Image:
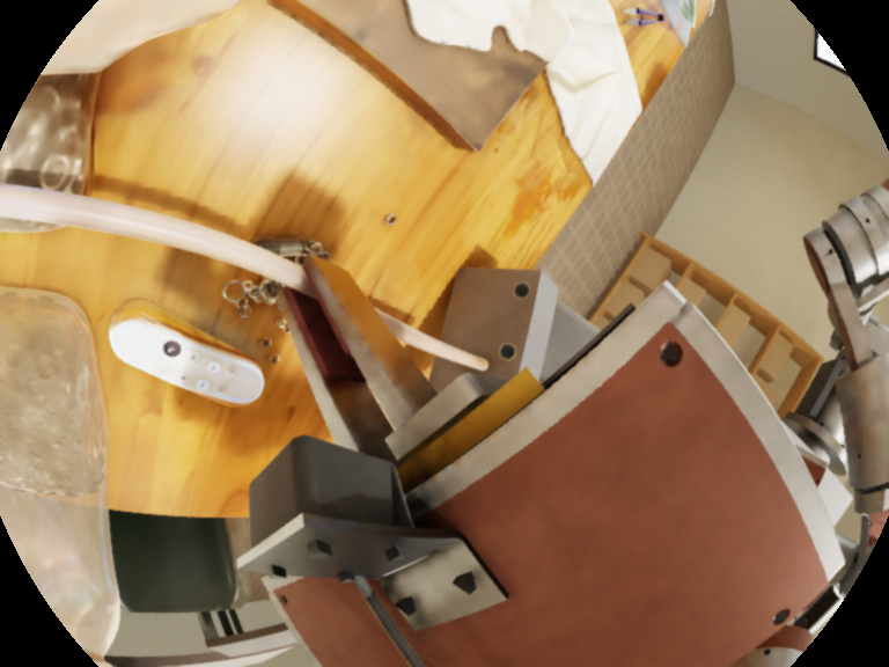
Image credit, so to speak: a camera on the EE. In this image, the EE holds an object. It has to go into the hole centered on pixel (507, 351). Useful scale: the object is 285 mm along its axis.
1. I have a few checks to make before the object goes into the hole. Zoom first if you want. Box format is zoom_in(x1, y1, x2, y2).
zoom_in(410, 290, 530, 410)
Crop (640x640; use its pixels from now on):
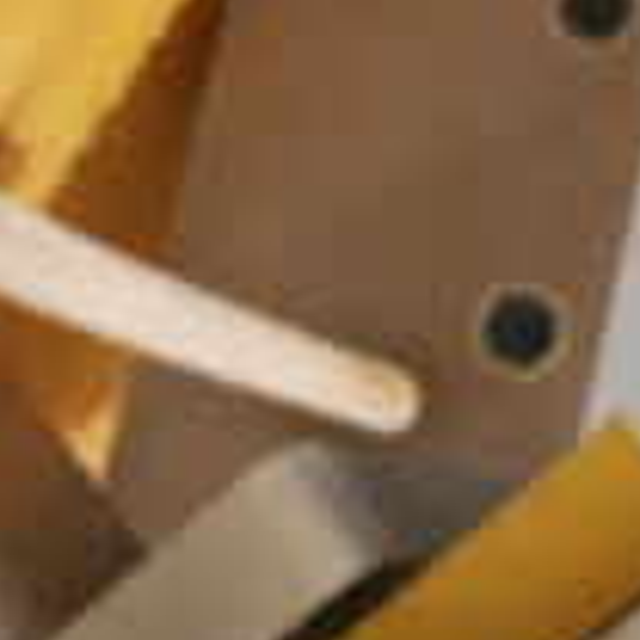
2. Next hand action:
Tilt the object's rear end 5 deg away from the camera, pivoting on its leading end. Shift the object 15.0 mm up in the image and 10.5 mm towards the camera. Then guide it straight in.
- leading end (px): [389, 400]
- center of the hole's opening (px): [519, 330]
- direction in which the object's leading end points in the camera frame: [0.53, 0.24, 0.81]
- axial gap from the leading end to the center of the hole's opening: 8.6 mm
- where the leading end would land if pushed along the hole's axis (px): [420, 410]
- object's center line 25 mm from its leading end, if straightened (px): [285, 368]
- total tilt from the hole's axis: 5 deg
